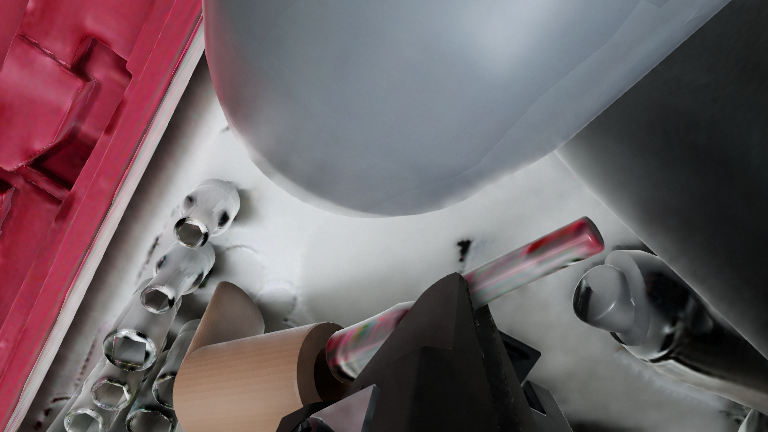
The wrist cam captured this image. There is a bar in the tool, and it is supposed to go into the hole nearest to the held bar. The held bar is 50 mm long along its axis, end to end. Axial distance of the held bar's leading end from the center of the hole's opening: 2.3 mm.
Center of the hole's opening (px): [333, 375]
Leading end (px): [340, 359]
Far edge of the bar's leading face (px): [356, 357]
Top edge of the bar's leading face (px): [333, 334]
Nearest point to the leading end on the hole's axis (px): [343, 374]
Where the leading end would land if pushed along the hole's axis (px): [330, 361]

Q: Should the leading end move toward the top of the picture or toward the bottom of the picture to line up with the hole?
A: Down

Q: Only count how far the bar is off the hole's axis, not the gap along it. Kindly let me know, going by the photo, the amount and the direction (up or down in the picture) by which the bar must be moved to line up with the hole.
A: Down, 2.5 mm

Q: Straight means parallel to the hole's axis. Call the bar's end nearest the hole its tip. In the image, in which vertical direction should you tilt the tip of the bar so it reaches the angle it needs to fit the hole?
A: Up

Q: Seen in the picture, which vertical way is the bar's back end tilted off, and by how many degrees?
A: Up, 12.7°
